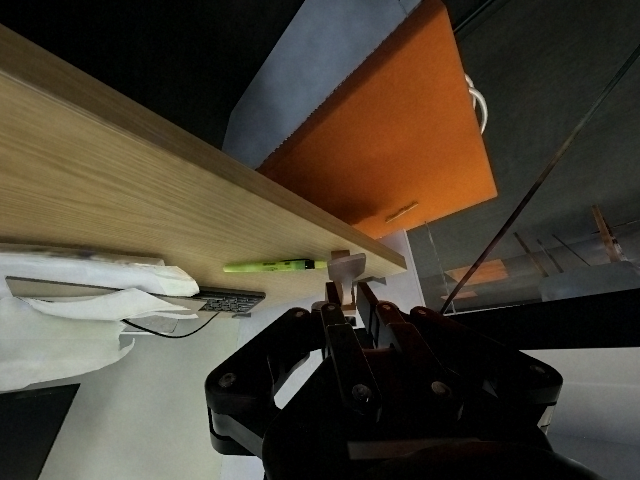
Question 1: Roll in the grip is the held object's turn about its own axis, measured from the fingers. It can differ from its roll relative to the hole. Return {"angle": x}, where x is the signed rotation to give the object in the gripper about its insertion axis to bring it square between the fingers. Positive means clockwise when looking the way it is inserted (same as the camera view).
{"angle": 10.6}
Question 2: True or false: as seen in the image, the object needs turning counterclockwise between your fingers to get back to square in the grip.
False
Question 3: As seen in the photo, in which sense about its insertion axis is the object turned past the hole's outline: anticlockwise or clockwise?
anticlockwise
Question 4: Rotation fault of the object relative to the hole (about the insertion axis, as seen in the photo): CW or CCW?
CCW
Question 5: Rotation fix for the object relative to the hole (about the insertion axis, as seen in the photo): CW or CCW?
CW
